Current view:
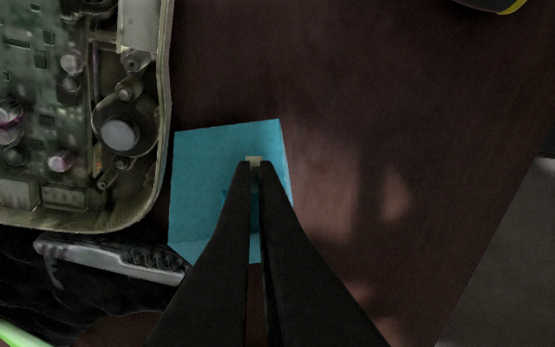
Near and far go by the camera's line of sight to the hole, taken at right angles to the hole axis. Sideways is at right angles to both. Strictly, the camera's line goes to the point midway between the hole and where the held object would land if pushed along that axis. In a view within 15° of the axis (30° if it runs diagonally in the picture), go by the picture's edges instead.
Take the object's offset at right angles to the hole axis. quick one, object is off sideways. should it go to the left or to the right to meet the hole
to the left
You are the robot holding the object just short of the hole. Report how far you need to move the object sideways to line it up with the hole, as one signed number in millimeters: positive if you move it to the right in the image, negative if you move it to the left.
-7 mm
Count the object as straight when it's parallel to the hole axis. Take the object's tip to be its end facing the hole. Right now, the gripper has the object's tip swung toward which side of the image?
Left
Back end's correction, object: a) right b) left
b
